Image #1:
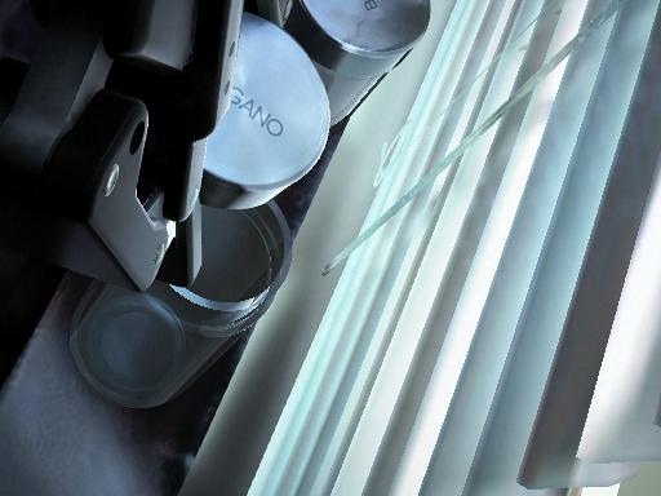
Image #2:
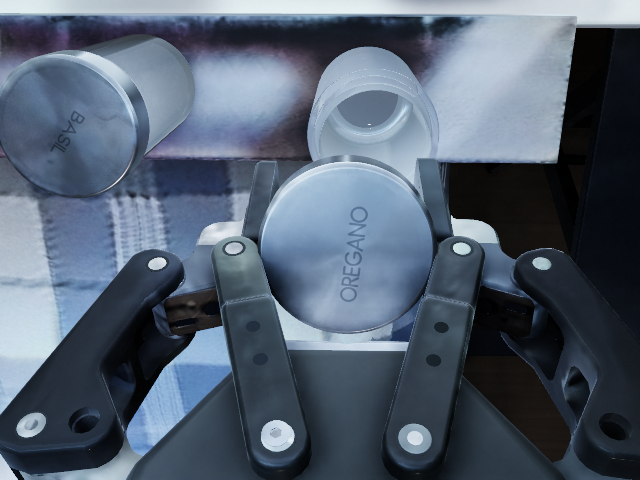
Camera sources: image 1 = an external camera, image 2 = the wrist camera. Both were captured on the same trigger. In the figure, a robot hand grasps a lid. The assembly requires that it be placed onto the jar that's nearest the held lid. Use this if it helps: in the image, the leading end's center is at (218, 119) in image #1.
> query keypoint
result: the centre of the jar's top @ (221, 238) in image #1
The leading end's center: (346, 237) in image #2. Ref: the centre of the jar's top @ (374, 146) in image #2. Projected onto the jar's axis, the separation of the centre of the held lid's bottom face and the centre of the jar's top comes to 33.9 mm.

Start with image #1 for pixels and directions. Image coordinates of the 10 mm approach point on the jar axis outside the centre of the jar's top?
(233, 223)

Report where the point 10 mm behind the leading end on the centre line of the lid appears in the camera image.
(235, 101)

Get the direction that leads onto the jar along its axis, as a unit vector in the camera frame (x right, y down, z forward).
[-0.38, 0.37, 0.85]

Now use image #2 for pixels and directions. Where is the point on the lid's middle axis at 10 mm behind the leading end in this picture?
(347, 248)

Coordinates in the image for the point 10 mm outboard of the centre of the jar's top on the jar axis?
(376, 155)

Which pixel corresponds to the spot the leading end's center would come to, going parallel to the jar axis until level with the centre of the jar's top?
(346, 197)

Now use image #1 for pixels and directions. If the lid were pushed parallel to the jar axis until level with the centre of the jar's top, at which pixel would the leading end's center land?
(177, 181)

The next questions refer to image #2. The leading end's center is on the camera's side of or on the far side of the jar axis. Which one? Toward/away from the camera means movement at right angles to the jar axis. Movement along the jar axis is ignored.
Far side

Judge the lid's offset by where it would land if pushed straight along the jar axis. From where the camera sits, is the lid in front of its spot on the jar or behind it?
behind

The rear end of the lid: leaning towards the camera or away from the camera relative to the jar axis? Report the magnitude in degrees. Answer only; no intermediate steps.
Towards, 6°

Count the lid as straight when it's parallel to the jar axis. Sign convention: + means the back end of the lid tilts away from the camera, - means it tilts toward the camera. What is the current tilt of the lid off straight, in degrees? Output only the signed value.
-6

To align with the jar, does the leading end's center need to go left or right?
Right
